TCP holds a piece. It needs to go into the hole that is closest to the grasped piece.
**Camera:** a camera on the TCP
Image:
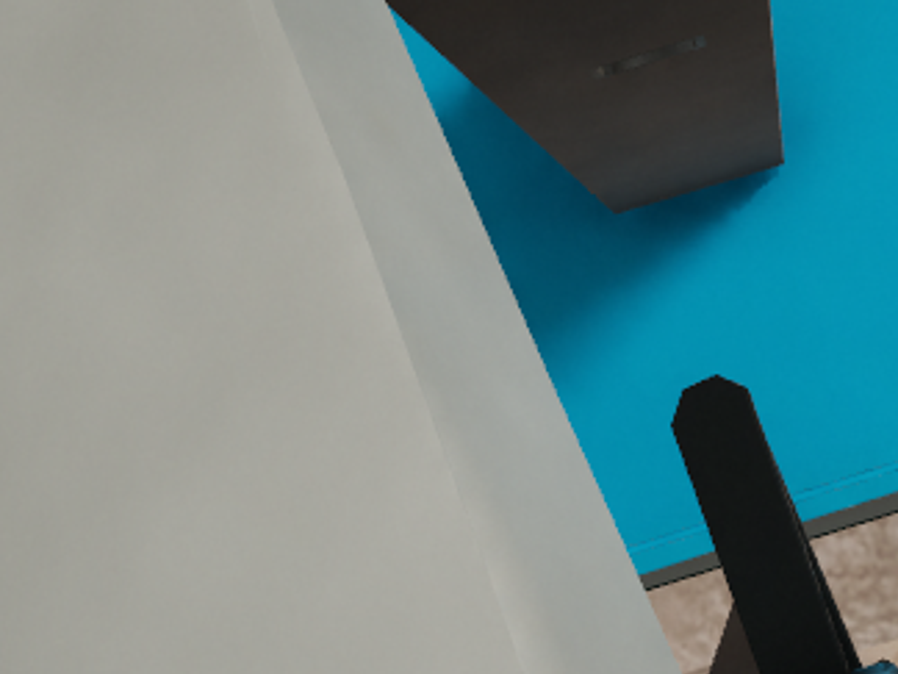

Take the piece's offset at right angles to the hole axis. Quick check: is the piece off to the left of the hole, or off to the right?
It's off to the left.

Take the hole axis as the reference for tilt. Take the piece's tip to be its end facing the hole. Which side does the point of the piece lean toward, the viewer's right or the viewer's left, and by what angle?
The viewer's left, 6°

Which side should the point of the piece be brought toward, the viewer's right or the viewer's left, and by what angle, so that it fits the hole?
The viewer's right, 6°

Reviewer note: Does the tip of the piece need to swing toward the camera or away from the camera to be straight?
The tip needs to swing 6° toward the camera.
